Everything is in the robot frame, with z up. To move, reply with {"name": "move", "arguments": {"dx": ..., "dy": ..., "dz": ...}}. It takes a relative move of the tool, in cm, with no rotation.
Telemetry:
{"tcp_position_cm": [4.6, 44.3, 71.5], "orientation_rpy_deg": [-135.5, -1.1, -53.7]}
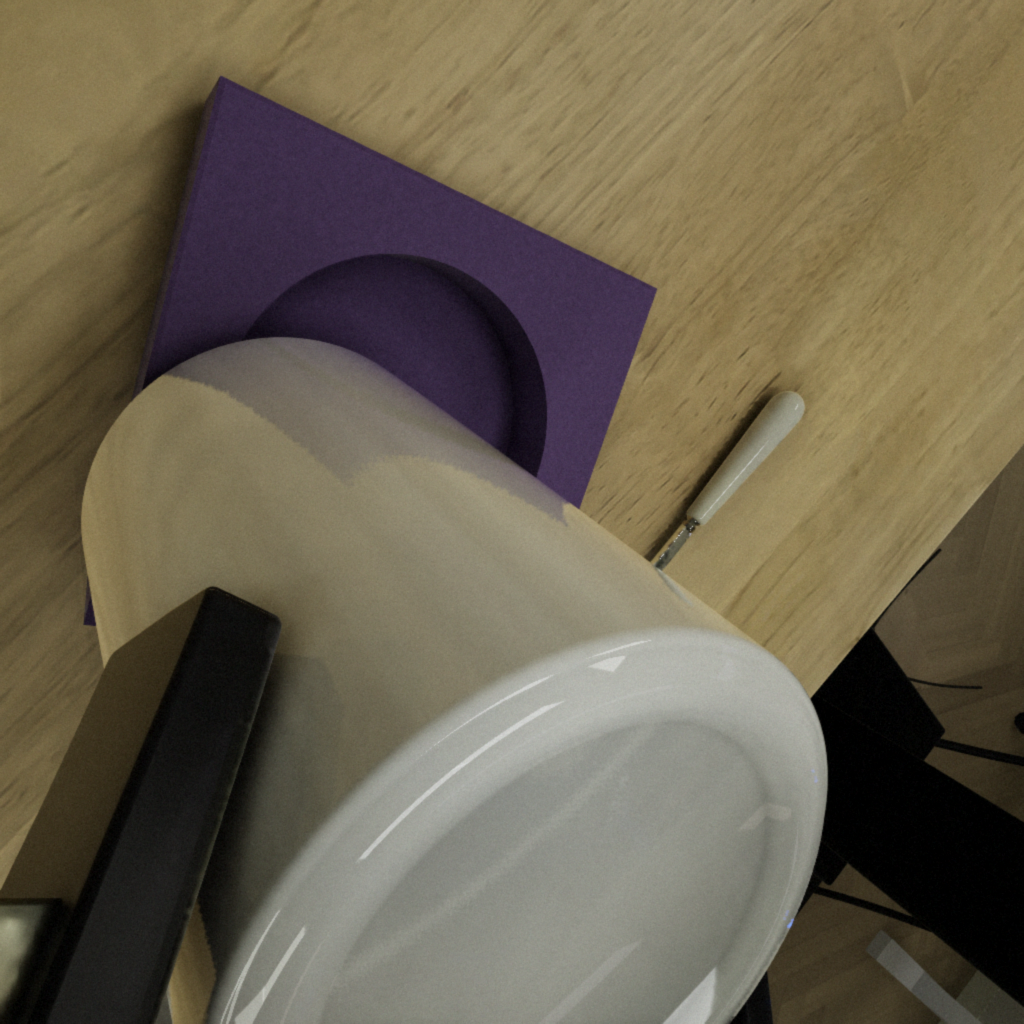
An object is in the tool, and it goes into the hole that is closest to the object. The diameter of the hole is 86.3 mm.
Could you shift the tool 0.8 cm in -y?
{"name": "move", "arguments": {"dx": 0.0, "dy": -0.8, "dz": 0.0}}
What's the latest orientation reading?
[-135.5, -1.1, -53.7]
